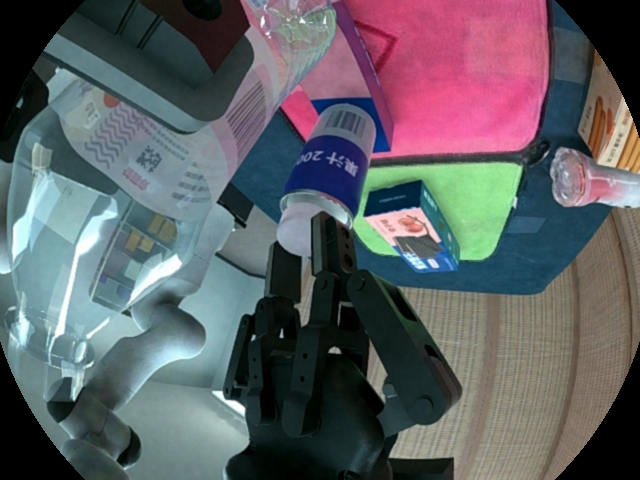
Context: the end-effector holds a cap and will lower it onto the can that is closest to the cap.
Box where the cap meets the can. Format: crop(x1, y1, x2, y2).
crop(260, 140, 390, 270)
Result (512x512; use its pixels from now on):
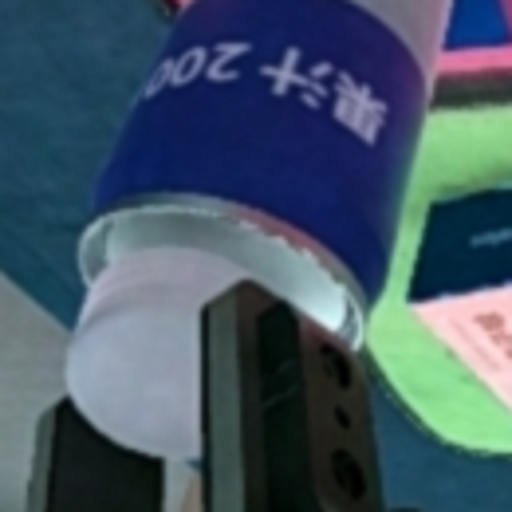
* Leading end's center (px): (182, 327)
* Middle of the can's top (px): (222, 288)
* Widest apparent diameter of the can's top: 254 px
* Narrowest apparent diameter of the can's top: 124 px
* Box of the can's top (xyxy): [103, 209, 345, 353]
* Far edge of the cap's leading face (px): (162, 394)
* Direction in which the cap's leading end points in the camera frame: [0.11, -0.70, 0.70]
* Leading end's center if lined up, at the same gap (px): (202, 344)
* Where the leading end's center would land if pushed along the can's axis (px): (202, 271)
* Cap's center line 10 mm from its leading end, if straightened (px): (163, 381)

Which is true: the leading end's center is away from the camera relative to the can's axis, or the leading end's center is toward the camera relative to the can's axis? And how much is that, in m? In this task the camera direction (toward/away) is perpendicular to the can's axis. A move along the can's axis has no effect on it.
0.003 m toward

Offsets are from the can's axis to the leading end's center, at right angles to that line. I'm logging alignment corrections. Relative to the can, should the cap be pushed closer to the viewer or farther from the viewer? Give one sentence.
It should be pushed farther from the viewer.

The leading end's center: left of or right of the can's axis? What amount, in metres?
0.004 m left

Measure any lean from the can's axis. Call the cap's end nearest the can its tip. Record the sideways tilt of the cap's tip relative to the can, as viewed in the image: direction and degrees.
Left, 5°

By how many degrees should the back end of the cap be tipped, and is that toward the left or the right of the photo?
5°, toward the left.

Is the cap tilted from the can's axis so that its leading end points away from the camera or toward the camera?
Away

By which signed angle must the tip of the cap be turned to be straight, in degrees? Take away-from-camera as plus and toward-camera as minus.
-22°
